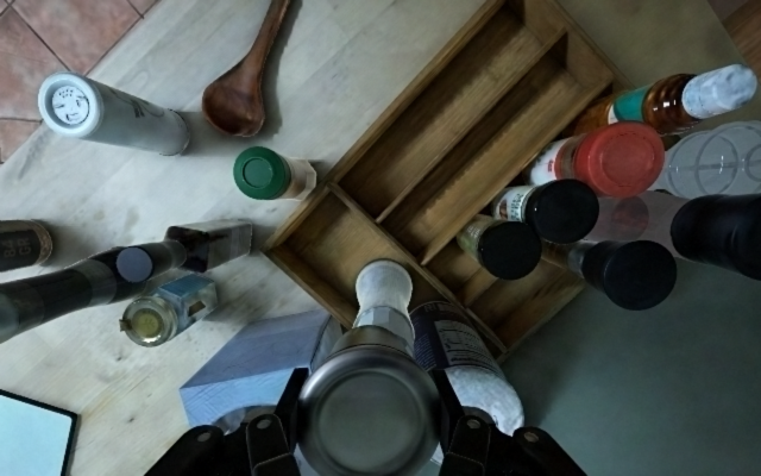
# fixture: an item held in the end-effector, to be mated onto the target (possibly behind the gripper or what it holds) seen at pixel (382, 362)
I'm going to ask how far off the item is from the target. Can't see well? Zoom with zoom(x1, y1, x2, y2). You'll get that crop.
zoom(260, 236, 500, 476)
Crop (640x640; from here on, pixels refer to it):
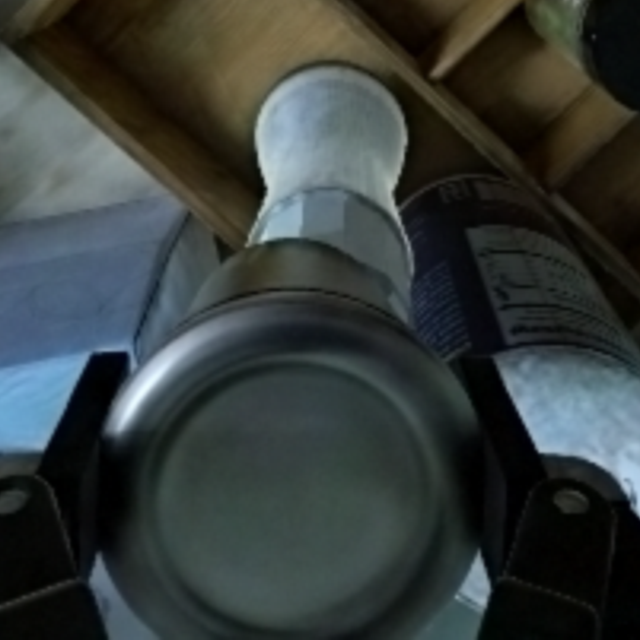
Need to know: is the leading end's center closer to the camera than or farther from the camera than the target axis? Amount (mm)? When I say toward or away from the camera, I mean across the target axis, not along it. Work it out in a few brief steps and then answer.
Leading end at [291, 338], target at [326, 337]
Gap along the axis ≈ 4.6 mm
Pushed straight on, it lands at [292, 328]
Its miss has a component of 7.1 px closer to the camera
Scale that way ≈ 3.9 px/mm
Offset = 7.1 / 3.9 = 1.8 mm
Final answer: closer, 1.8 mm
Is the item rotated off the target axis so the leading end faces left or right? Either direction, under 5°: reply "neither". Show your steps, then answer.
Leading end at [291, 338]
50 mm back along its center line: [292, 463]
If it were straight, that would be at [275, 494]
The difference has a component of 14.6 px right
At about 5.79 px/mm, that's 14.6 / 5.79 = 2.5 mm
Its back end leans asin(2.5 / 50) = 3° that way, so its leading end points left
Final answer: neither
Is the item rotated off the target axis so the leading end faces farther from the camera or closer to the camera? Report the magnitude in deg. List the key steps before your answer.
If it were straight, the item would be seen about 30° from end-on
It's seen about 24° from end-on
Its back end leans 30 - 24 = 6° closer to the camera, so its leading end points farther from the camera
Final answer: farther, 6°
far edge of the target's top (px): [321, 419]
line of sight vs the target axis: 30°
